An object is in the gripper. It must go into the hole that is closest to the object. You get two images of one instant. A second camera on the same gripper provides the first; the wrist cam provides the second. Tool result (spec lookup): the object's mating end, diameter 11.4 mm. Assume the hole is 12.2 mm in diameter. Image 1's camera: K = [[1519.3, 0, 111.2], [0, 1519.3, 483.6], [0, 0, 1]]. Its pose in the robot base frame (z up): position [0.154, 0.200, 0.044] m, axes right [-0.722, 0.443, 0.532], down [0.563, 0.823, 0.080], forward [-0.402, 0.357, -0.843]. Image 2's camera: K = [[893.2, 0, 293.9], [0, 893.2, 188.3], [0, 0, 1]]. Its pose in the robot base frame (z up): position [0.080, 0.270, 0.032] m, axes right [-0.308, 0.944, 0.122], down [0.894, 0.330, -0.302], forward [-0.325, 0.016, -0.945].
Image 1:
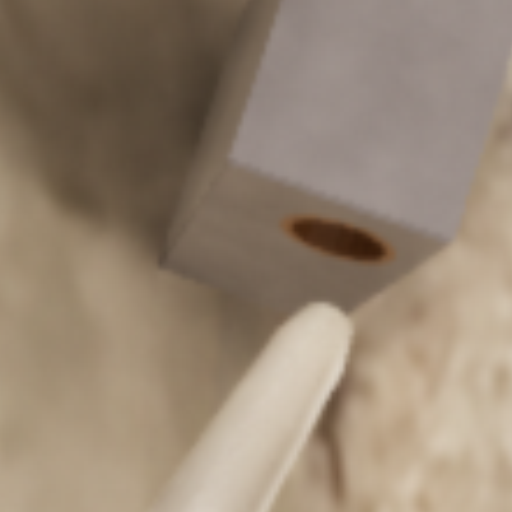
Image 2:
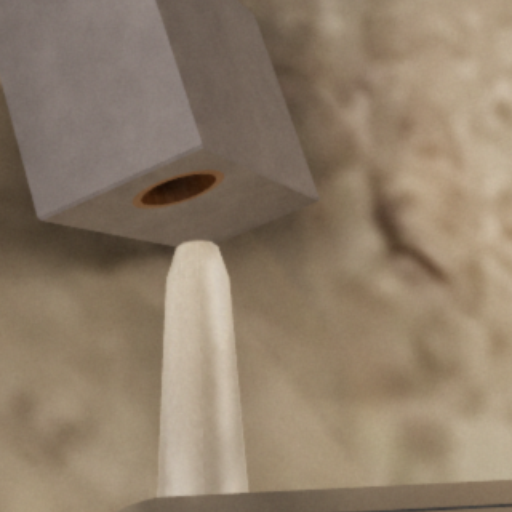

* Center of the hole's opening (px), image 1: (337, 240)
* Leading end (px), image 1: (332, 314)
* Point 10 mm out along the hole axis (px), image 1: (313, 314)
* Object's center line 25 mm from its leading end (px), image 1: (227, 481)
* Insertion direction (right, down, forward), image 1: [0.31, -0.94, 0.11]
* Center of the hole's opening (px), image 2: (178, 189)
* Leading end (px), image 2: (197, 244)
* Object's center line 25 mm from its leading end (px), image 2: (200, 415)
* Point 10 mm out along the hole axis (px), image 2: (197, 249)
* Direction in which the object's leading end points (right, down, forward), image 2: [-0.05, -0.96, 0.28]
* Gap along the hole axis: 10.1 mm
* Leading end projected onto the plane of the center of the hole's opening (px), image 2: (178, 183)
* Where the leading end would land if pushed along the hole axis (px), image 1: (356, 238)
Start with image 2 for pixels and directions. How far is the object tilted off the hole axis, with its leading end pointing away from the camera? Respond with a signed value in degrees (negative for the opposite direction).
0
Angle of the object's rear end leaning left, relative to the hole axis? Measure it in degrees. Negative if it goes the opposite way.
+16
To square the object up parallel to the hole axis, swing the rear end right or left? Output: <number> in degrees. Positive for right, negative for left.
+16
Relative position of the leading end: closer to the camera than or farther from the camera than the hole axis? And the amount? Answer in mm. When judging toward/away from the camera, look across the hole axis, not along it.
Closer, 3.6 mm
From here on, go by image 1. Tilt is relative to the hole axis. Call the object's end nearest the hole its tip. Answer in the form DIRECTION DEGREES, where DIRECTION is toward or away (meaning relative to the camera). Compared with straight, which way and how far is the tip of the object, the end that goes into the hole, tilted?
away 9
